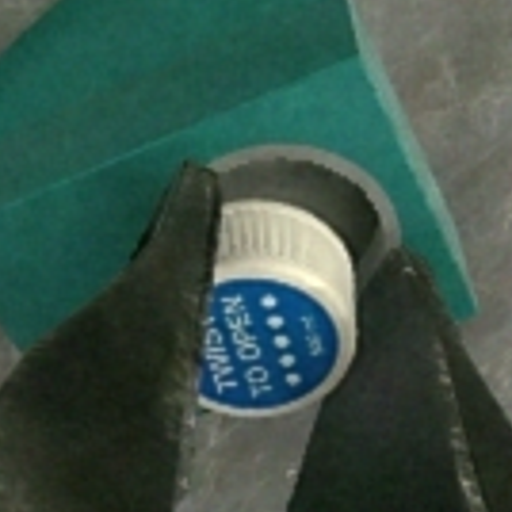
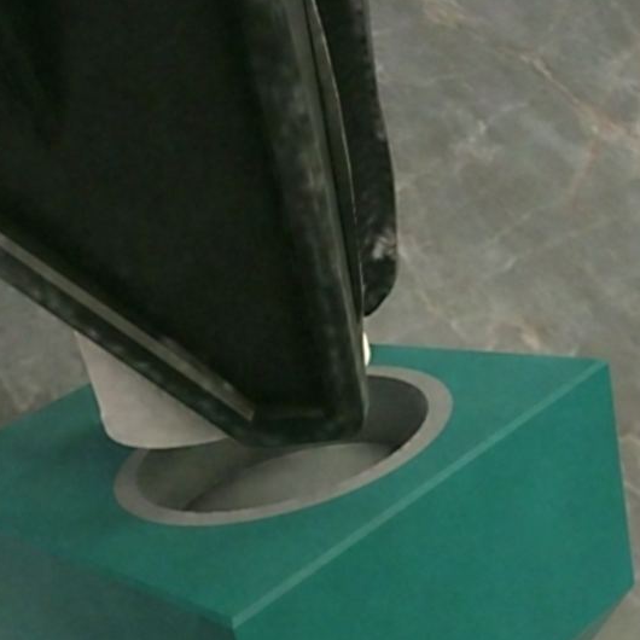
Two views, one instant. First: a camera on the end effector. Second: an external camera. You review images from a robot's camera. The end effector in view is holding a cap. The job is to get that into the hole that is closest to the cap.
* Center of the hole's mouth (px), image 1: (279, 249)
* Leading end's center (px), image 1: (254, 282)
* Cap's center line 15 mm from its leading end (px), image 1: (252, 344)
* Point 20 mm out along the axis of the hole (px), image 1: (282, 329)
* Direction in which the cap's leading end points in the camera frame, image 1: [0.03, -0.43, 0.90]
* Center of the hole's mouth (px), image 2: (277, 437)
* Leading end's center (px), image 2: (235, 387)
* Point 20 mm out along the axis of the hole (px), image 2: (228, 263)
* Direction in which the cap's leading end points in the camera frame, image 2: [0.28, 0.86, 0.44]
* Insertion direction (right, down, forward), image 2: [0.29, 0.85, 0.45]
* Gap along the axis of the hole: 5.7 mm
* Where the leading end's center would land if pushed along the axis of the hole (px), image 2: (249, 433)
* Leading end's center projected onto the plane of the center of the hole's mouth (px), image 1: (254, 261)

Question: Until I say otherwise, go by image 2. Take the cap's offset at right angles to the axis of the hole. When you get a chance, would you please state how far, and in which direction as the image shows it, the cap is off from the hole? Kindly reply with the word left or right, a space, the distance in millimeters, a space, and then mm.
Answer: left 3.0 mm
